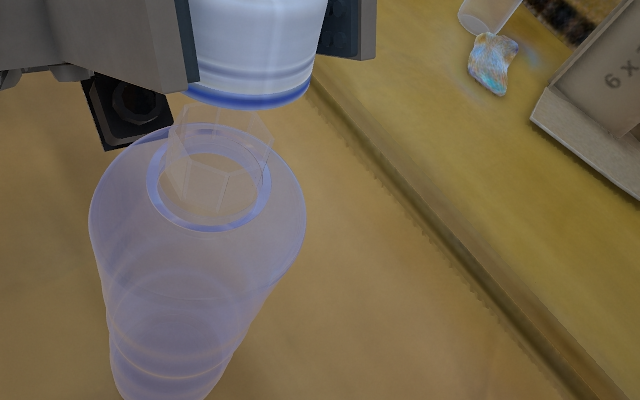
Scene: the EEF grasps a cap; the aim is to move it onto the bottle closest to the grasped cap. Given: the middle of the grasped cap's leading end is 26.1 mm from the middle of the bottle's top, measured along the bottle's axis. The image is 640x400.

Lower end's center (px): (234, 65)
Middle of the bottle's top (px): (224, 135)
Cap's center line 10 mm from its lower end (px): (239, 21)
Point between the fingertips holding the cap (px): (276, 14)
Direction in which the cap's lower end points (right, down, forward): [-0.23, 0.68, 0.69]
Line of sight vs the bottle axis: 43°
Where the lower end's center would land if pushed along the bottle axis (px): (217, 142)
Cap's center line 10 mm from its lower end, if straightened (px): (243, 26)

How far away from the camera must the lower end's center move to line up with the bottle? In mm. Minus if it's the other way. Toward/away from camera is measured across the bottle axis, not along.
3.4

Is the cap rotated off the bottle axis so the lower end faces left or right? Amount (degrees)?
6° right

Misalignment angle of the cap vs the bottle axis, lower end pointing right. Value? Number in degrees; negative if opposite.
6

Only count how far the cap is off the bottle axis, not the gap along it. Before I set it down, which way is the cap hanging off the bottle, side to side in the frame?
Left

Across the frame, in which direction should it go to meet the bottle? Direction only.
right

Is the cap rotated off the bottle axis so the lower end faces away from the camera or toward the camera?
Toward

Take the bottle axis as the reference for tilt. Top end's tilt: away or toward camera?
away
